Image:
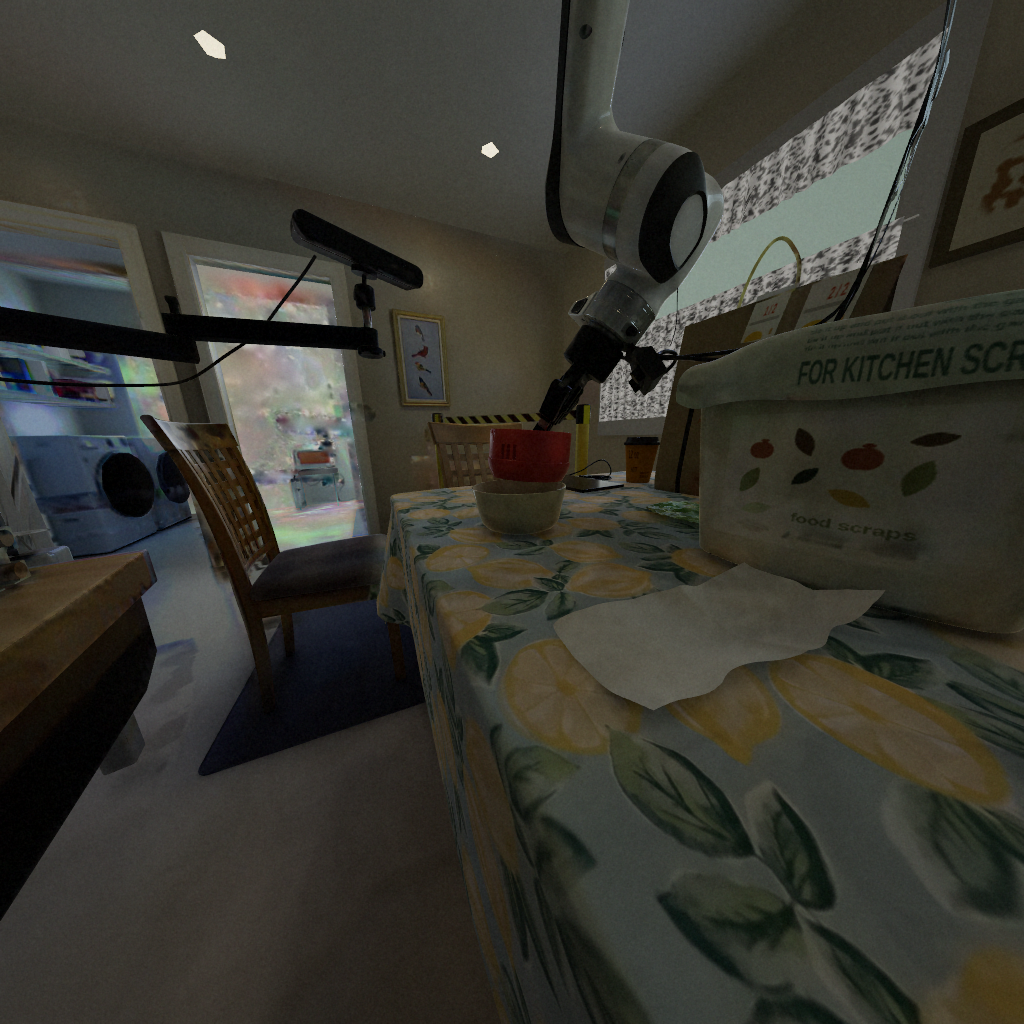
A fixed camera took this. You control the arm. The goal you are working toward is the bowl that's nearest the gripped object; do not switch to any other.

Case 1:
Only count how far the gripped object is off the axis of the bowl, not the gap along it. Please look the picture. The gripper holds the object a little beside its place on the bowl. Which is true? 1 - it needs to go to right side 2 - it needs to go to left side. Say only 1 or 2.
2

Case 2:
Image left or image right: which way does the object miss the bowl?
Image right
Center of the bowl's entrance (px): (518, 485)
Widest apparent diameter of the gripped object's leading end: 70 px
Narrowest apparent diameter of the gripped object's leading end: 8 px
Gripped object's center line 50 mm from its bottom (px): (529, 444)
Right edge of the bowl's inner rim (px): (564, 484)
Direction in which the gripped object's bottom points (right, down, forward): [-0.06, 0.97, 0.23]
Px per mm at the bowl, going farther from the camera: 0.1
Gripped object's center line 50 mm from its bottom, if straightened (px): (526, 444)
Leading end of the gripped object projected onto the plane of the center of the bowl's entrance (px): (527, 485)
